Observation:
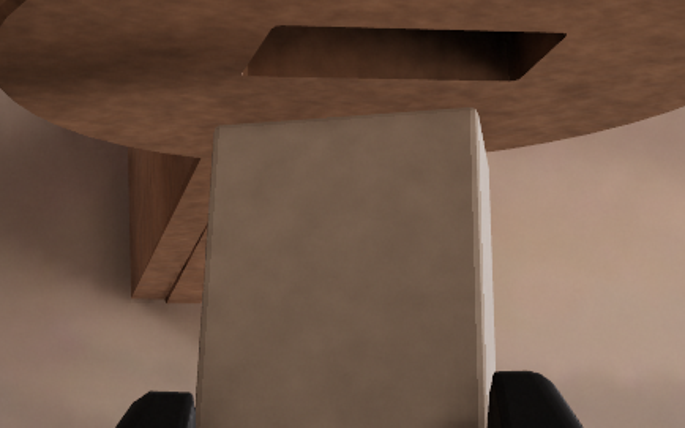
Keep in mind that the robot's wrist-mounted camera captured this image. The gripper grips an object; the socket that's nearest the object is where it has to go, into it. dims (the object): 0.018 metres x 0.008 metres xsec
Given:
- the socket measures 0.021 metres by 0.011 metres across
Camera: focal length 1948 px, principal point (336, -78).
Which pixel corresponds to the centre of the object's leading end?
(352, 144)

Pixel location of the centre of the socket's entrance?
(402, 54)

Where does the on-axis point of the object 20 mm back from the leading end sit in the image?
(348, 419)

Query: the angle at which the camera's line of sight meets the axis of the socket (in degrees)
72°

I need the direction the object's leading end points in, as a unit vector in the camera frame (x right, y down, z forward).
[0.02, -0.78, 0.62]

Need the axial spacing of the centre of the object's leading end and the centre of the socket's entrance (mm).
6.4 mm

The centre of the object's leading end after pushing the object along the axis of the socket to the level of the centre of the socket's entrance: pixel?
(346, 56)

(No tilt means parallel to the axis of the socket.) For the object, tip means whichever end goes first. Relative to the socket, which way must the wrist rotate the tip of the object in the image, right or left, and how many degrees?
Left, 4 degrees

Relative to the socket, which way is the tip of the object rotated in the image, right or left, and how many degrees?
Right, 4 degrees

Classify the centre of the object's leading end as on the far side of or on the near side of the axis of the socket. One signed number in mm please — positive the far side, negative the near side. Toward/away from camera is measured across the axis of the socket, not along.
-0.5

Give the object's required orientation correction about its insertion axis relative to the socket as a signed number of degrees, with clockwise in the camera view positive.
23°

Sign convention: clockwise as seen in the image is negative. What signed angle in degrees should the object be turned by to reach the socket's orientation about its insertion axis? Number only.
-23

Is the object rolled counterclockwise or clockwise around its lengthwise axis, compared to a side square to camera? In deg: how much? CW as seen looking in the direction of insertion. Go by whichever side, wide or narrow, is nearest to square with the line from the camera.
Counterclockwise, 9°

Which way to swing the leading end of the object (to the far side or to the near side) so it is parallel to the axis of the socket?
Near side

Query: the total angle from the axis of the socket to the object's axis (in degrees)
17°
